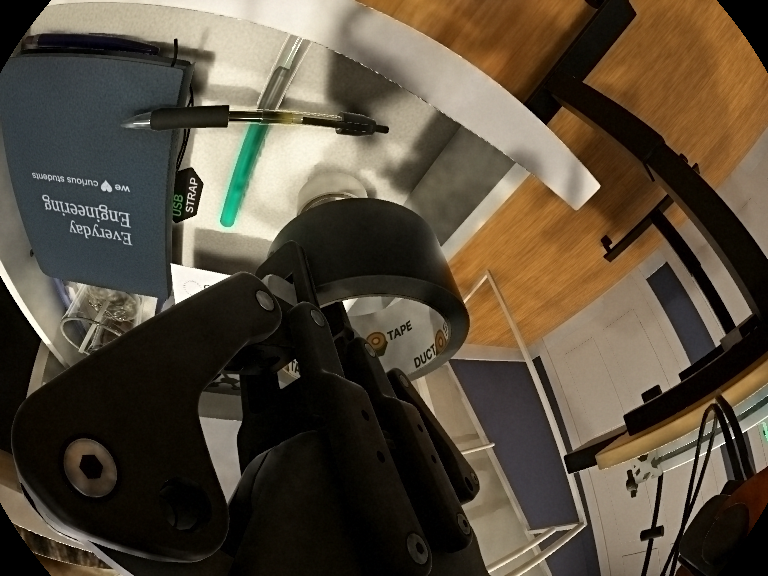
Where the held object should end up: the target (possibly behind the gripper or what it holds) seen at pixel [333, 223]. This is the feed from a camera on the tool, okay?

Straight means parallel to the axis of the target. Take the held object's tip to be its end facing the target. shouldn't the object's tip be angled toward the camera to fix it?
yes

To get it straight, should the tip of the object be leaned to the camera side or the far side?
Lean it 4° to the camera side.

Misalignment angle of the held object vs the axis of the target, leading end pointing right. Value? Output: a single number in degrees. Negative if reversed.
1

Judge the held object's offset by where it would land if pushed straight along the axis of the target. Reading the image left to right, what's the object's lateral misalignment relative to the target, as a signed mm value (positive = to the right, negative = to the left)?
+8.9 mm

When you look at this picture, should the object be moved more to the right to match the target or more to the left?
left
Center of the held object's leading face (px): (354, 273)
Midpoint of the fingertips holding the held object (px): (293, 270)
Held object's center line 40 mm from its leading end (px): (362, 335)
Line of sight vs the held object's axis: 46°
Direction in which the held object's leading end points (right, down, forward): [-0.15, -0.75, 0.64]
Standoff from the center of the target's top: 40.7 mm
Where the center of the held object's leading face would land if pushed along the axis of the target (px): (347, 224)
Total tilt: 4°
